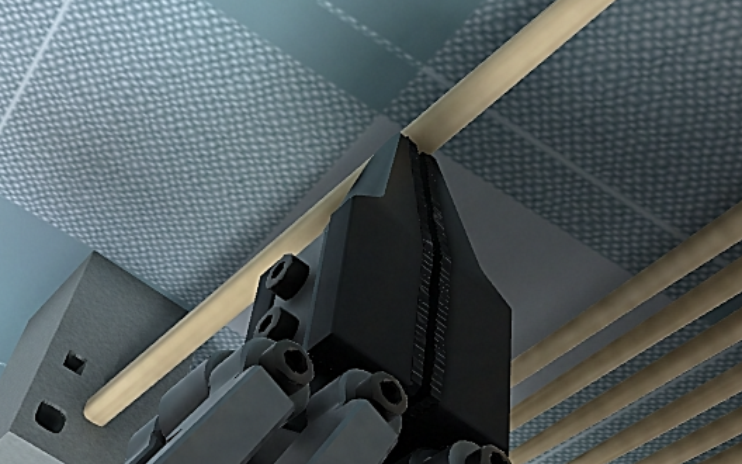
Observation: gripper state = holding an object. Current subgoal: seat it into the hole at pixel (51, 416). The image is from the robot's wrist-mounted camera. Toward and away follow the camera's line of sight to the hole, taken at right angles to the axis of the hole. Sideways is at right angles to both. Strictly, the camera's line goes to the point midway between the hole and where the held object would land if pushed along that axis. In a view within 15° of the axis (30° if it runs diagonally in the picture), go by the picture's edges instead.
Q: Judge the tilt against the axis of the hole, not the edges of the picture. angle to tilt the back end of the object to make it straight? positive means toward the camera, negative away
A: +5.6°
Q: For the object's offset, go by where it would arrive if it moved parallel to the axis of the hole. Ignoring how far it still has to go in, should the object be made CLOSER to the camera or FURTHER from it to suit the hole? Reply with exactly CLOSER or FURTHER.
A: CLOSER
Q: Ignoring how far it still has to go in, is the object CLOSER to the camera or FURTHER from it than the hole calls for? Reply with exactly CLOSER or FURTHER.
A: FURTHER
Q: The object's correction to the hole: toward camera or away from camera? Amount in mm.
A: Toward camera, 8.1 mm.
